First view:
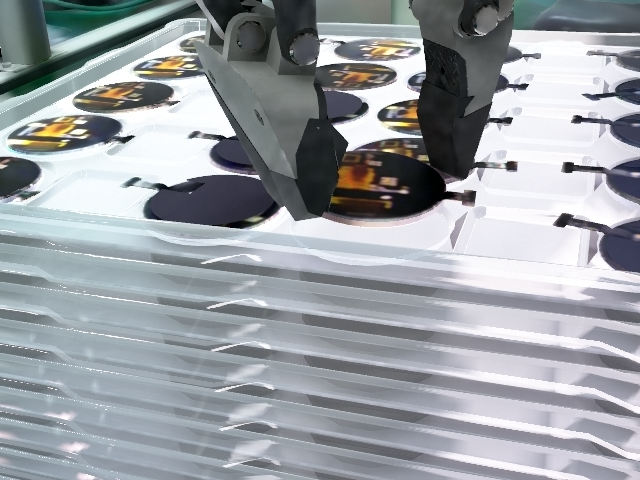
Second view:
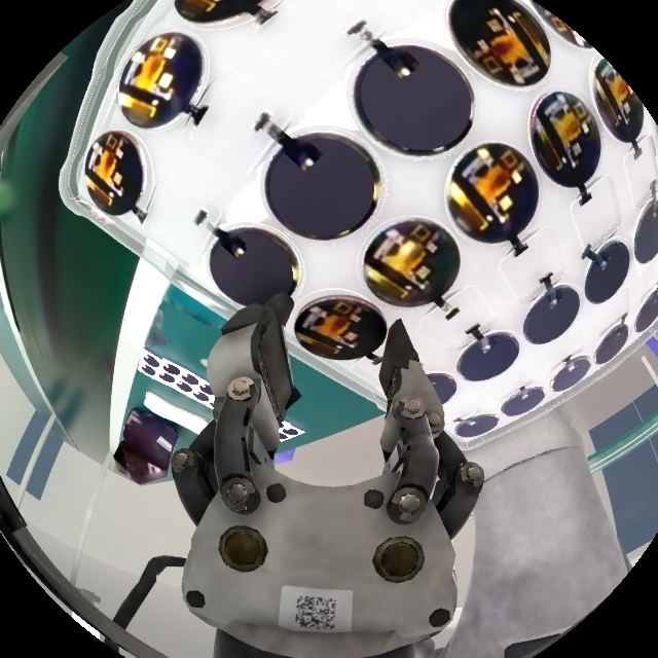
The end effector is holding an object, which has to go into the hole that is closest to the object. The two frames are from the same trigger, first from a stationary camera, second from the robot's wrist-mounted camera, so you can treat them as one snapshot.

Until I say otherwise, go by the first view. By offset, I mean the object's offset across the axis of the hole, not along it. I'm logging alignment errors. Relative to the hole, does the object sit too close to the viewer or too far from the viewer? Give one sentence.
It sits too far from the viewer.
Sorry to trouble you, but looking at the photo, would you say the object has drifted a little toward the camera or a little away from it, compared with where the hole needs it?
away
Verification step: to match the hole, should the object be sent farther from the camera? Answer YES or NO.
NO
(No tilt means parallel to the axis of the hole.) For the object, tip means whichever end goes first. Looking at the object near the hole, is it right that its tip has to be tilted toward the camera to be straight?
Yes
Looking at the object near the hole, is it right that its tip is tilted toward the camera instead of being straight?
No
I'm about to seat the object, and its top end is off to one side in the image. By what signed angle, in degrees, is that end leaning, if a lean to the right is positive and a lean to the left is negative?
3°
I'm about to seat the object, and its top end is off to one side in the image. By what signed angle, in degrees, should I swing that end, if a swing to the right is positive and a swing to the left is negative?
-3°
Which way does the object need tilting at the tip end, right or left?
Right
